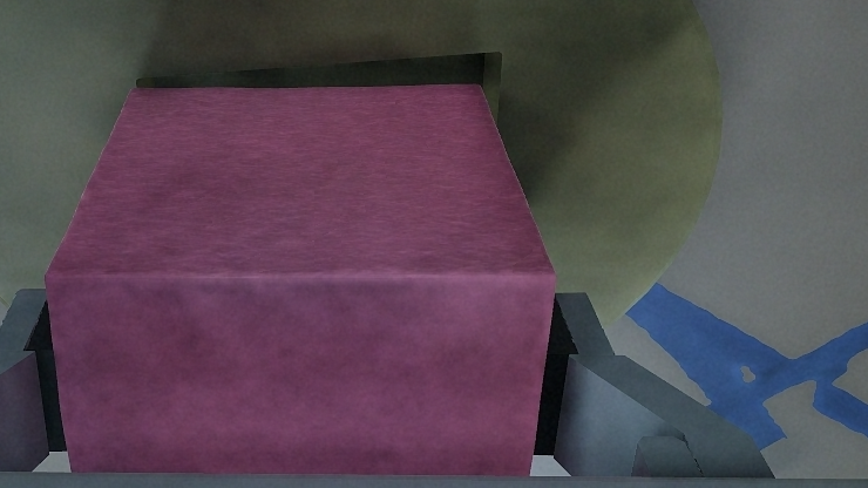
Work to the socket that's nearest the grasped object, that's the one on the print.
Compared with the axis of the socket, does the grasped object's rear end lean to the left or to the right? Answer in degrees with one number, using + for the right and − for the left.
0
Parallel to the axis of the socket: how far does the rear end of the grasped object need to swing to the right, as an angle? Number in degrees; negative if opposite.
0
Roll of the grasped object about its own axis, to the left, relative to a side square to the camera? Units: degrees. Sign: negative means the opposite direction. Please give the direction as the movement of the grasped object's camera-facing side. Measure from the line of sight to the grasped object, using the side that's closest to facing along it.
0
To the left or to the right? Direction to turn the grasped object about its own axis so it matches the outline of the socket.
Left
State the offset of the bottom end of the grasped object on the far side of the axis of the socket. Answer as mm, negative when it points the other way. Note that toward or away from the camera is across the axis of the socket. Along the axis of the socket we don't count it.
-0.4
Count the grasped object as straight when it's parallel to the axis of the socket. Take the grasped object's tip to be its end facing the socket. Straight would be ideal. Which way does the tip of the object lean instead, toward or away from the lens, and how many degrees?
Away from the lens, 15°
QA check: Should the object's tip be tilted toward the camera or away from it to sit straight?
The tip should be tilted 15° toward the camera.
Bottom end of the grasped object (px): [302, 237]
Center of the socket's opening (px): [324, 200]
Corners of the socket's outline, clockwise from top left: [128, 76], [502, 51], [484, 301], [183, 318]
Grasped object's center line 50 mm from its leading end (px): [302, 431]
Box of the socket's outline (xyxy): [128, 51, 502, 318]
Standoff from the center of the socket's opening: 9.7 mm
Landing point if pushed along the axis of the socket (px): [301, 199]
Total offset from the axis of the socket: 4.2 mm
